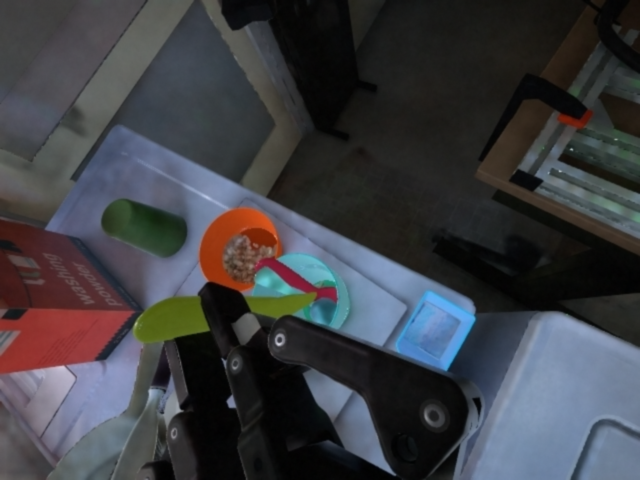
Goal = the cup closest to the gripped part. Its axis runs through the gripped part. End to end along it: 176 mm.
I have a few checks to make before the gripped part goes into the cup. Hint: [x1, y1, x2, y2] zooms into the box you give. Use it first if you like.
[250, 190, 500, 440]
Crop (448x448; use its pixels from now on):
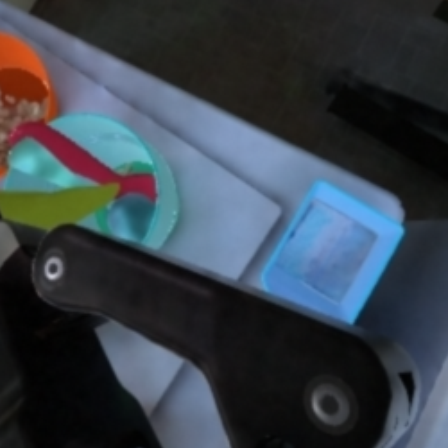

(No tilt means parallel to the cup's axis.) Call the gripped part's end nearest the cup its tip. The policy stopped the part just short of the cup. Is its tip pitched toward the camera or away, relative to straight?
Its tip is pitched toward the camera.

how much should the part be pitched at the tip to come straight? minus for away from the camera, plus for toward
-4.0°

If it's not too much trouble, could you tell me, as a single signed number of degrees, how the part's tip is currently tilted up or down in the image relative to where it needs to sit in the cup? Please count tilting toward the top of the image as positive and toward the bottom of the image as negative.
+6.2°

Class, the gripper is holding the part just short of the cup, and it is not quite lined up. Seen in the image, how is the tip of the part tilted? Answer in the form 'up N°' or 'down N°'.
up 6.2°

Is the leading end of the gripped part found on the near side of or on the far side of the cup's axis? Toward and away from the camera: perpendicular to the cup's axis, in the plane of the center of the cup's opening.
Near side

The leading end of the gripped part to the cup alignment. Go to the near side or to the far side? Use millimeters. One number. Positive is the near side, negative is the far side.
-21
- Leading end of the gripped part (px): (114, 196)
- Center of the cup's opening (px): (79, 193)
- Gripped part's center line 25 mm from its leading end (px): (95, 198)
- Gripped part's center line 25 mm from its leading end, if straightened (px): (100, 193)
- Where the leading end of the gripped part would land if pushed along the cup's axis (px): (118, 197)
